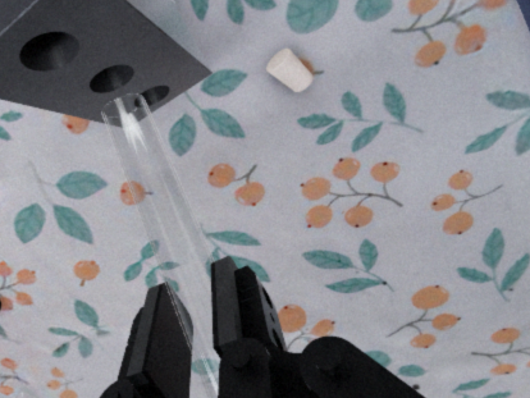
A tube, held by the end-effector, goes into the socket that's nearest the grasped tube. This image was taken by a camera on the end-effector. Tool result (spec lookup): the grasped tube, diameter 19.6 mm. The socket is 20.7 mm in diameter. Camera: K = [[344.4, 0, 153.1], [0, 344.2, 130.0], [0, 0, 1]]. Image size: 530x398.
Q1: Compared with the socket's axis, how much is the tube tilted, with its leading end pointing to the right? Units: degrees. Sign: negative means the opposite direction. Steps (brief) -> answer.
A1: Leading end at (123, 106)
50 mm back along its center line: (167, 215)
If it were straight, that would be at (170, 214)
The difference has a component of 3.0 px to the left
At about 2.6 px/mm, that's 3.0 / 2.6 = 1.2 mm
Its tail end leans asin(1.2 / 50) = 1° that way, so its leading end points to the right
So: +1
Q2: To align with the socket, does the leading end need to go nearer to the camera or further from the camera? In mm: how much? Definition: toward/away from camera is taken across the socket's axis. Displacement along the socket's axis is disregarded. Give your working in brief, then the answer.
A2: Leading end at (123, 106), socket at (112, 79)
Gap along the axis ≈ 13.2 mm
Pushed straight in, it lands at (112, 81)
Its miss has a component of 1.7 px further from the camera
Scale that way ≈ 1.12 px/mm
Offset = 1.7 / 1.12 = 1.5 mm
So: 1.5 mm nearer
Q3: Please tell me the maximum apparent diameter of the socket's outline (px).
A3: 47
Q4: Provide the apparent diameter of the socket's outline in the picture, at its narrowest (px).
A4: 24
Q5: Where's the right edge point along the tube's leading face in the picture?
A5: (144, 97)
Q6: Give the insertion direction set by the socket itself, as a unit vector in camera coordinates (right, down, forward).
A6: [-0.39, -0.86, 0.33]
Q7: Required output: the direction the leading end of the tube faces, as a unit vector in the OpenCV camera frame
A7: [-0.37, -0.87, 0.33]
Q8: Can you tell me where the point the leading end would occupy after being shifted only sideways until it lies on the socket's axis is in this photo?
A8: (123, 104)
